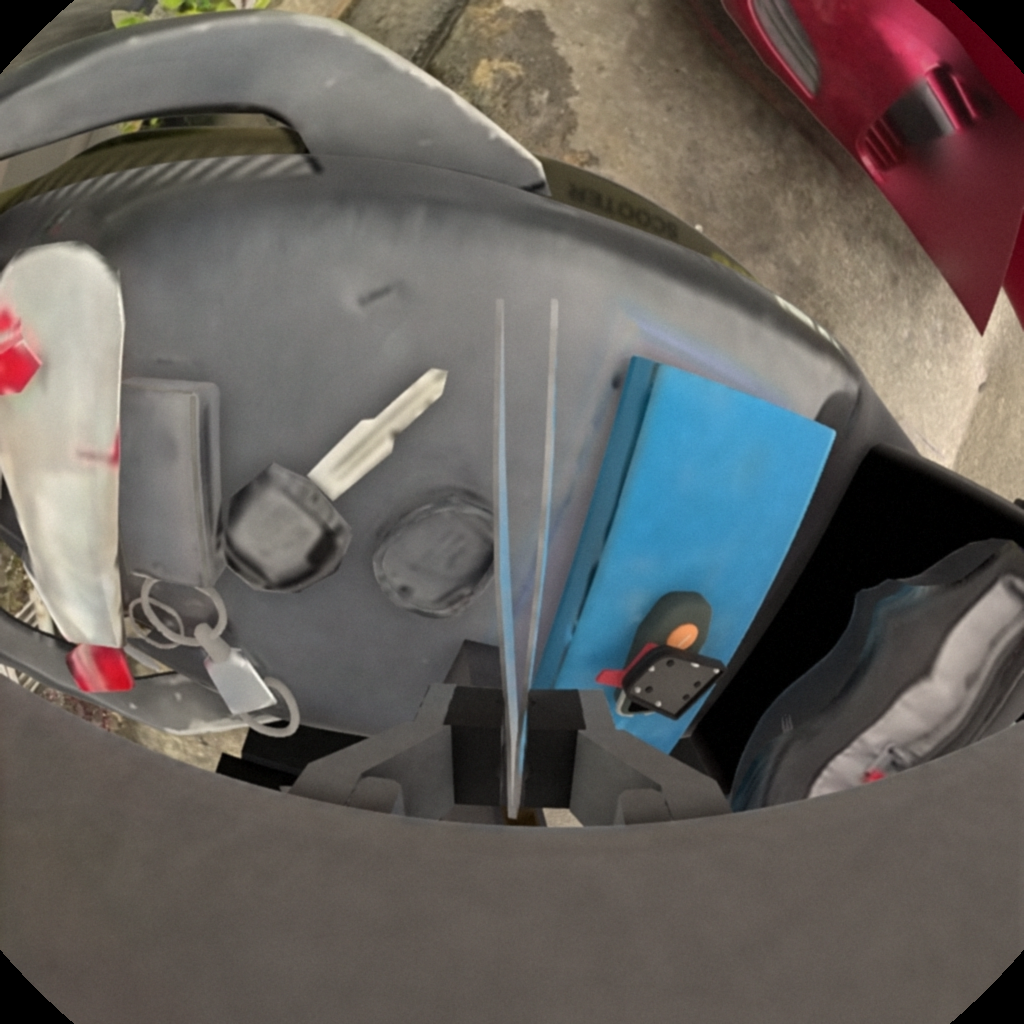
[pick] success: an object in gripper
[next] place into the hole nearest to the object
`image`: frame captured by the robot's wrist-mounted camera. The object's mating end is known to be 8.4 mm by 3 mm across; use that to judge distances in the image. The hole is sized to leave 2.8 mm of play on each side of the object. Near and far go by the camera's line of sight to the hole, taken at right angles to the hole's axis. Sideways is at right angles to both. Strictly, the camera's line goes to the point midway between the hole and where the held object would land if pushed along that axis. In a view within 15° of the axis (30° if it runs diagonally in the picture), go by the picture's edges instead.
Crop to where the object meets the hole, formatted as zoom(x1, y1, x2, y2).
zoom(440, 730, 640, 930)
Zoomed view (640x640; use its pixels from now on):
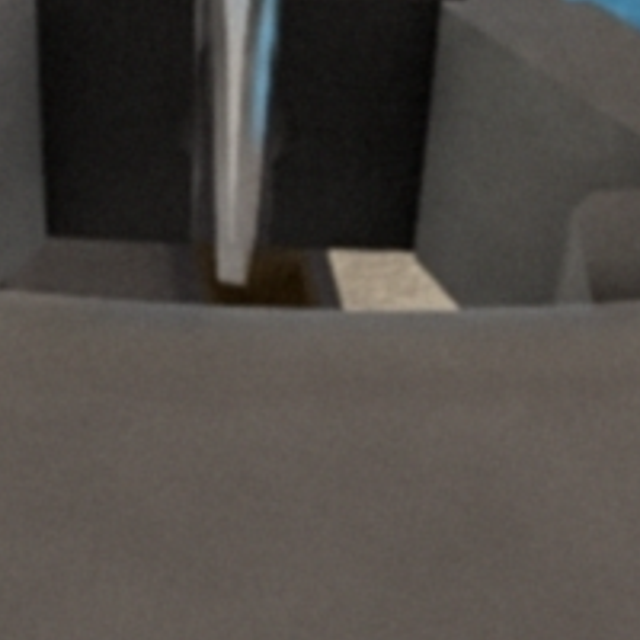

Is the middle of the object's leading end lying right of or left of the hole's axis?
Left

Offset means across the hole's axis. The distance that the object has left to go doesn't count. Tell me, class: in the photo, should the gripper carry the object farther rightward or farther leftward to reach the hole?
It should carry it farther rightward.

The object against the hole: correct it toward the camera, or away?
away

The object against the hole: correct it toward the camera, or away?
away

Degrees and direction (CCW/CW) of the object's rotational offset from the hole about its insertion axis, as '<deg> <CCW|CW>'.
21 CW

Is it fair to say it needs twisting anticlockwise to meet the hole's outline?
Yes

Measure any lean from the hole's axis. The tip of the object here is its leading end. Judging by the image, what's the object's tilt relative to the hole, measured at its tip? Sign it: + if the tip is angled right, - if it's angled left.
20°

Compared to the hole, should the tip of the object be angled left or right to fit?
Left.

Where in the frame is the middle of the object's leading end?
(237, 258)

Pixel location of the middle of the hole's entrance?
(269, 330)

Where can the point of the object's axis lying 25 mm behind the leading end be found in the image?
(244, 44)

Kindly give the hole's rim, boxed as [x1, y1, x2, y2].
[207, 258, 334, 403]

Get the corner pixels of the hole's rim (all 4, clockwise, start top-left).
(207, 258), (298, 262), (334, 401), (237, 403)

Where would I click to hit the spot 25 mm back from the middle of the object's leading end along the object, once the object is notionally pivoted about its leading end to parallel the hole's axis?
(392, 75)

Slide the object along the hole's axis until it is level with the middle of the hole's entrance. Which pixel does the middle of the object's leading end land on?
(186, 315)
